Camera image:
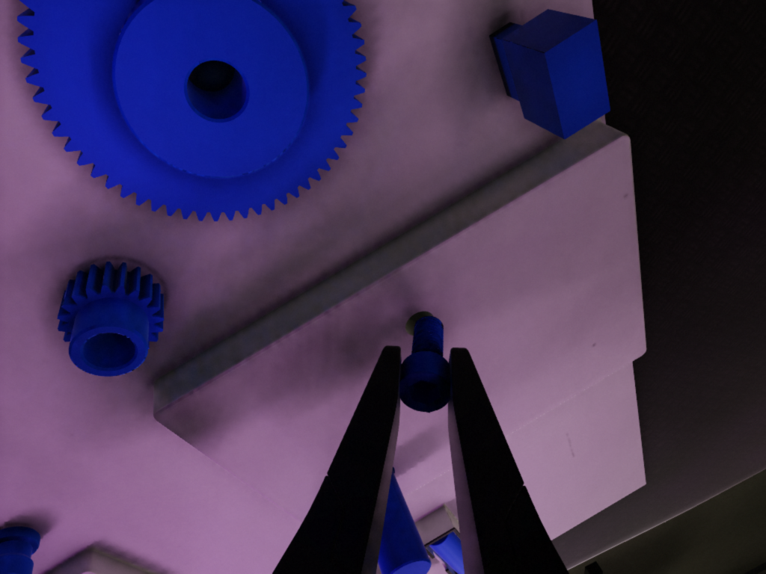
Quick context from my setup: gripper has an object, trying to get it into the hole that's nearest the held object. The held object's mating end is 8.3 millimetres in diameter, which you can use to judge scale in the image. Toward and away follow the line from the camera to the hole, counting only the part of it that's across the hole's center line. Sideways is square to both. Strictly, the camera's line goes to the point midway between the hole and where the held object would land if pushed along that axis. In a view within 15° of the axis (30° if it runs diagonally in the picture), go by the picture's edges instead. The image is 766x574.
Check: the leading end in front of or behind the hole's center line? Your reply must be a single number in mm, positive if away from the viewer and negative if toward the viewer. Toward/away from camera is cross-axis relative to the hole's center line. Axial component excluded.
-2.9

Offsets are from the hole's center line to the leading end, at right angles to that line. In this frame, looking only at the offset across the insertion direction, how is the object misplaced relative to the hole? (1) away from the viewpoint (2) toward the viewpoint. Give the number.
2

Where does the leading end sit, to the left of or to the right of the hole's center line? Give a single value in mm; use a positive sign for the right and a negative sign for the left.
1.7

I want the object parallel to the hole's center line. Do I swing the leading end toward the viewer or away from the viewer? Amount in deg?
toward, 19 deg

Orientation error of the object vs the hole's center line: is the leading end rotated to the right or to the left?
right

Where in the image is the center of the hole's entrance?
[420, 323]

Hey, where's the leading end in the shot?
[428, 327]

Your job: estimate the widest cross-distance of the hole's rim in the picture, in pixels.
30 px

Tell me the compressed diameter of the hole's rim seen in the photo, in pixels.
21 px

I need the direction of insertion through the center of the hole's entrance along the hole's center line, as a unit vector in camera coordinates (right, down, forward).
[-0.33, -0.56, 0.76]

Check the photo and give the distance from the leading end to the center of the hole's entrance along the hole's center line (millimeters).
5.7 mm

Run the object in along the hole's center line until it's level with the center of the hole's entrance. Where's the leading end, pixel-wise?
[421, 315]

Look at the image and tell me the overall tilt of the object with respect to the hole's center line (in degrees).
28 deg
